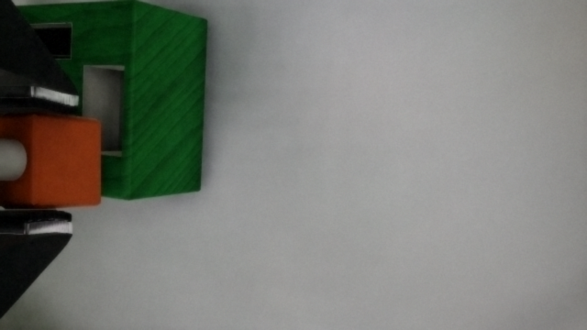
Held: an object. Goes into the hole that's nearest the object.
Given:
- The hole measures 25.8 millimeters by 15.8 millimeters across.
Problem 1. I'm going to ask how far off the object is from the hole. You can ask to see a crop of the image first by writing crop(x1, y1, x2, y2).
crop(0, 20, 290, 310)
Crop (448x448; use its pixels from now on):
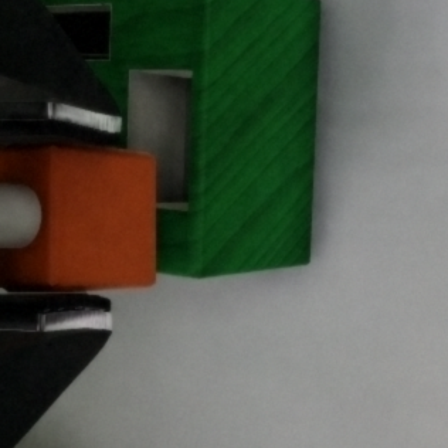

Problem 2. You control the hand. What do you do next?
Swing the object's rear end 4.4° toward the bottom of the picture, pivoting on its leading end. Turn it 6.5° clockwise, as seen from its rear end. Shift the object 15.1 mm toward the top of the picture and 3.3 mm further from the camera. Then guide it straight in.

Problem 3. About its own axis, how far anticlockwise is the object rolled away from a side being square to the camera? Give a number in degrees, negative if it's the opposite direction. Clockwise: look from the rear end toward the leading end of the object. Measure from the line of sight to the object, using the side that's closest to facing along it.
3.9

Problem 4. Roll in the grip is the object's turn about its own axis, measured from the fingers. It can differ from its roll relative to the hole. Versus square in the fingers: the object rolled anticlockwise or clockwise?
anticlockwise
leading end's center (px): (134, 221)
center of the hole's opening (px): (154, 139)
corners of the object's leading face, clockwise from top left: (108, 160), (162, 155), (161, 285), (107, 286)
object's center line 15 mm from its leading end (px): (66, 218)
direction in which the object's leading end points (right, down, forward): [0.45, 0.03, 0.89]
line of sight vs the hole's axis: 45.2°

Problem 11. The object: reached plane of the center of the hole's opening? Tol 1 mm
no
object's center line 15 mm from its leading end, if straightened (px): (65, 225)
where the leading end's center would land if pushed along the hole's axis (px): (169, 219)
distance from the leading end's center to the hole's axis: 15.5 mm
